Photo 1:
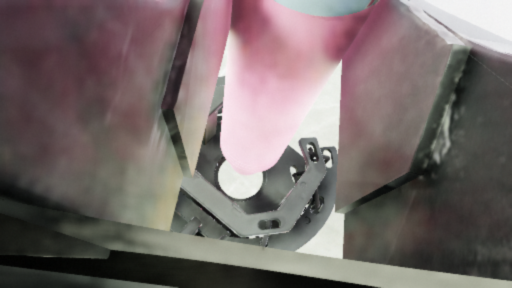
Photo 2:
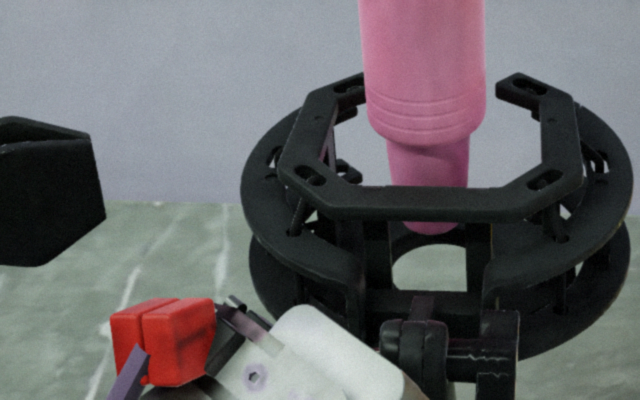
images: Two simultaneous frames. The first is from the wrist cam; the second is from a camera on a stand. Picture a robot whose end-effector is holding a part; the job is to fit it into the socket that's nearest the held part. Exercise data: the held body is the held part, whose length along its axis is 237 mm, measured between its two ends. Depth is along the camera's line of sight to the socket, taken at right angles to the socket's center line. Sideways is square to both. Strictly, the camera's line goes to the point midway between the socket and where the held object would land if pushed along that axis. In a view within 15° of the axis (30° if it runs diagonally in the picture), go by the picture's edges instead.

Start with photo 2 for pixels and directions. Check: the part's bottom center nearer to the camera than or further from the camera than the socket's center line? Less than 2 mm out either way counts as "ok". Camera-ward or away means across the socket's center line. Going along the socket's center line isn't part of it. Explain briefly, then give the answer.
Photo 2: bottom at (431, 219), socket at (438, 261)
Photo 1: bottom at (245, 162), socket at (240, 175)
Let g be the gap along the axis, d the offset away from photo 2's camera, and s the offset to the right in photo 2
s ≈ -1.5 mm
In photo 2 it looks 11.8 mm out along the axis: 0.79 g + 0.61 d = 11.8
In photo 1 it looks 8.0 mm out along the axis: 0.28 g + 0.94 d - 0.2 s = 8.0
Solving: g = 11.2 mm, d = 4.9 mm
Answer: Further

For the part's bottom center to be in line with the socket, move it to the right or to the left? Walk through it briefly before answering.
Bottom at (431, 219), socket at (438, 261)
Gap along the axis ≈ 11.2 mm
Pushed straight in, it lands at (432, 250)
Its miss has a component of 5.2 px to the left
Scale that way ≈ 3.54 px/mm
Offset = 5.2 / 3.54 = 1.5 mm
Answer: Right

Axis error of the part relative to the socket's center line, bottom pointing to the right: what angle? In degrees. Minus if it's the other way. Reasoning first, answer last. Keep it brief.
Bottom at (431, 219)
50 mm back along its center line: (424, 68)
If it were straight, that would be at (427, 66)
The difference has a component of 2.9 px to the left
At about 3.8 px/mm, that's 2.9 / 3.8 = 0.8 mm
Its top leans asin(0.8 / 50) = 1° that way, so its bottom points to the right
Answer: 1

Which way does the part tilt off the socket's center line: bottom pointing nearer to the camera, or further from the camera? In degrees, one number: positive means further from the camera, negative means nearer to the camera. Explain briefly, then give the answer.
If it were straight, the part would be seen about 54° from end-on
It's seen about 53° from end-on
Its top leans 54 - 53 = 1° nearer to the camera, so its bottom points further from the camera
Answer: 1
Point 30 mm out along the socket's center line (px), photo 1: (246, 161)
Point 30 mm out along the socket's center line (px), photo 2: (435, 173)
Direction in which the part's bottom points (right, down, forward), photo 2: [0.08, 0.80, 0.59]
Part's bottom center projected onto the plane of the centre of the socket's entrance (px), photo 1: (243, 167)
